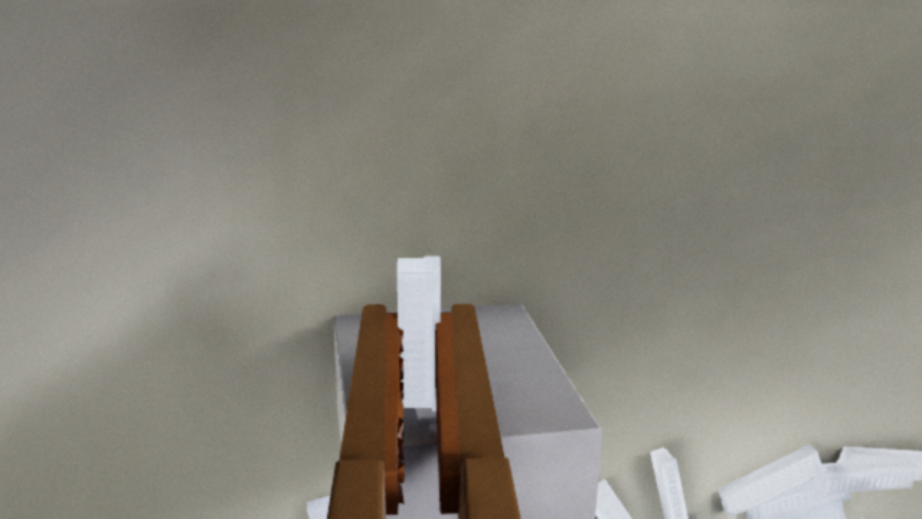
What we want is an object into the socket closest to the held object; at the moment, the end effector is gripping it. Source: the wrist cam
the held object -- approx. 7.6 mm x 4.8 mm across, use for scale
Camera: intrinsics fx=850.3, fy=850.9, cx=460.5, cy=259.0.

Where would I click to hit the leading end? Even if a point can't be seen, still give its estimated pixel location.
(419,404)

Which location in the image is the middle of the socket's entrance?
(442,413)

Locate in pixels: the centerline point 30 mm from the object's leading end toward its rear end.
(418,267)

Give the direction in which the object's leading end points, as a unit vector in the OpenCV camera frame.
[-0.02, 0.88, 0.47]

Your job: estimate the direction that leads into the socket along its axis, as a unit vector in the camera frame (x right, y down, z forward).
[-0.01, 0.94, 0.35]

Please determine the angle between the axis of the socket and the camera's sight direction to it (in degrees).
59°

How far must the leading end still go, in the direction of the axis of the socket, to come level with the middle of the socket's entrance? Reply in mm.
2.0 mm

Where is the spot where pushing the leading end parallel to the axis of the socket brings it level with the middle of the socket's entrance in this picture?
(419,413)

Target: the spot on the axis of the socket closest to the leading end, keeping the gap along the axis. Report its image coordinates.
(442,404)

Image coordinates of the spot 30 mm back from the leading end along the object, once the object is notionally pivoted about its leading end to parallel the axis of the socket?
(418,258)

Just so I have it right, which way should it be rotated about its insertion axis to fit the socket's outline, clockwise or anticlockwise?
Anticlockwise

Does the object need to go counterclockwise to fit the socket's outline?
Yes

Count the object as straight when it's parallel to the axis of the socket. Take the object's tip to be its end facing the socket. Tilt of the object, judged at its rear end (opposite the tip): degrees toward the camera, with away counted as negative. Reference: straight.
7°

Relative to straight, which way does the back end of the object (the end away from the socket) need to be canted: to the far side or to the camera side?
Far side

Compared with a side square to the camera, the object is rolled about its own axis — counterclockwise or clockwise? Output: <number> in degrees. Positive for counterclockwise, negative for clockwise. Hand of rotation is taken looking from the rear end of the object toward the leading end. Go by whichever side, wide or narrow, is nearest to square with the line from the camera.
-1

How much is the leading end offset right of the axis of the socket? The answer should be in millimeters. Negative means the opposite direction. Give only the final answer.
-4.5

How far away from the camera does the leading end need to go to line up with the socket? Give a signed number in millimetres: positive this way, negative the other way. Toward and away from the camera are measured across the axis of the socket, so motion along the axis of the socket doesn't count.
-0.3

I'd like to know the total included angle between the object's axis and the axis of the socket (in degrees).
7°
